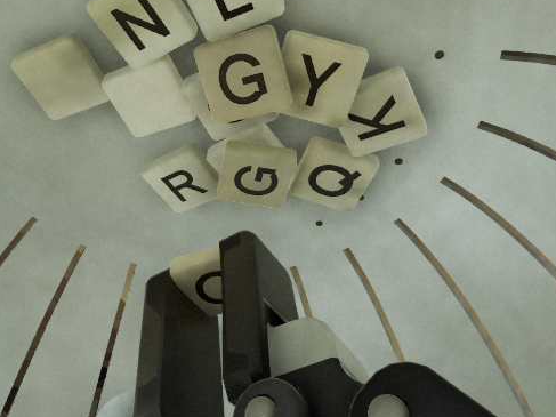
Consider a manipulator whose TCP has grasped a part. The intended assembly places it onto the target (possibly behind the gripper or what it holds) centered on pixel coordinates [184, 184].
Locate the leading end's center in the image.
(219, 273)
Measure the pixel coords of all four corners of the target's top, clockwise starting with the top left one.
(138, 175), (192, 150), (229, 194), (176, 215)
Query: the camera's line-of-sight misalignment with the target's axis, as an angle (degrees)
44°
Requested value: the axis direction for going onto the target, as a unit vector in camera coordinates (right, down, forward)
[0.11, -0.65, 0.75]
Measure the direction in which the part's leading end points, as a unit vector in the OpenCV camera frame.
[0.00, -0.57, 0.82]
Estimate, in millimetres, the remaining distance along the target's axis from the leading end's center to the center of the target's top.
29 mm
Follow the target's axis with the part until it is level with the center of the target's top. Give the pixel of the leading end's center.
(226, 191)
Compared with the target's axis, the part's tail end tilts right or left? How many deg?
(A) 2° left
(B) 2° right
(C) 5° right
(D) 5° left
C
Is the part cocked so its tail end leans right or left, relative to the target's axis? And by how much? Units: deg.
right, 5°
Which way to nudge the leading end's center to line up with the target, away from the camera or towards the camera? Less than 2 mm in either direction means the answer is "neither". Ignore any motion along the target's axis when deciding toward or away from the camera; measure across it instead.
neither
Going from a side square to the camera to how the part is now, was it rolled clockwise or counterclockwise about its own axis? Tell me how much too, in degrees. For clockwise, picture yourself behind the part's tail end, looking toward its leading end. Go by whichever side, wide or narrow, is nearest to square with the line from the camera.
counterclockwise, 19°
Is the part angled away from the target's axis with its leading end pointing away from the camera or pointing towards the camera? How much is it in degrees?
away, 7°
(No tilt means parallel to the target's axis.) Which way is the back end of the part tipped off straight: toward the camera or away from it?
The back end is tipped toward the camera.
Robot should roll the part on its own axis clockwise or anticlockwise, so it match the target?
anticlockwise
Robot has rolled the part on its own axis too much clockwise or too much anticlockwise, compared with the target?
clockwise
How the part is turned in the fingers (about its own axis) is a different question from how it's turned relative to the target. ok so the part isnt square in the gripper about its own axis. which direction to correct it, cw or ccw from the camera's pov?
ccw
